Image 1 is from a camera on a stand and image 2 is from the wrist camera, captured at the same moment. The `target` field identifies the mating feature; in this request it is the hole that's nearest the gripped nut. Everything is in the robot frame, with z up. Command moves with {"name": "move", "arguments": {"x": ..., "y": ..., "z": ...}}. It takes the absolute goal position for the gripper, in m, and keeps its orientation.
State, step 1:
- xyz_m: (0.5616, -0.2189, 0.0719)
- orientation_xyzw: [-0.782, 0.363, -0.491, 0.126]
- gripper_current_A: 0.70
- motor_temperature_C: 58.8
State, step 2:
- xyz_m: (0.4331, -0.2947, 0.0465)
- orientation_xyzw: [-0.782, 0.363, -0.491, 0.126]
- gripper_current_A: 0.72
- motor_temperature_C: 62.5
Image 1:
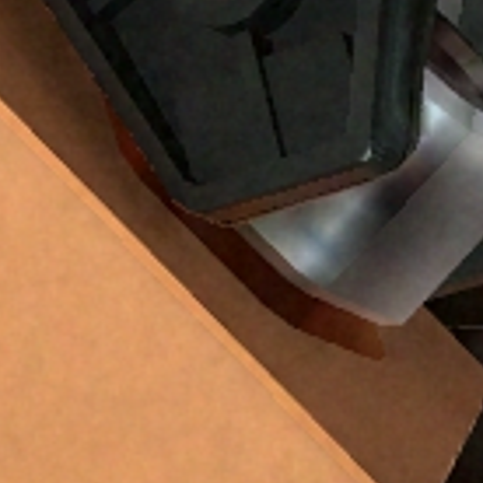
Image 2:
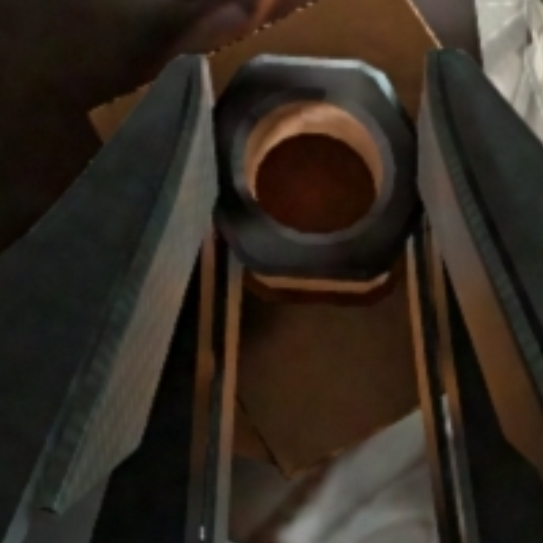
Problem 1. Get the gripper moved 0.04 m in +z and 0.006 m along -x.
{"name": "move", "arguments": {"x": 0.4271, "y": -0.2947, "z": 0.0865}}
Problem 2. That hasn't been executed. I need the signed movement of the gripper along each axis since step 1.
(-0.1285, -0.0758, -0.0254)
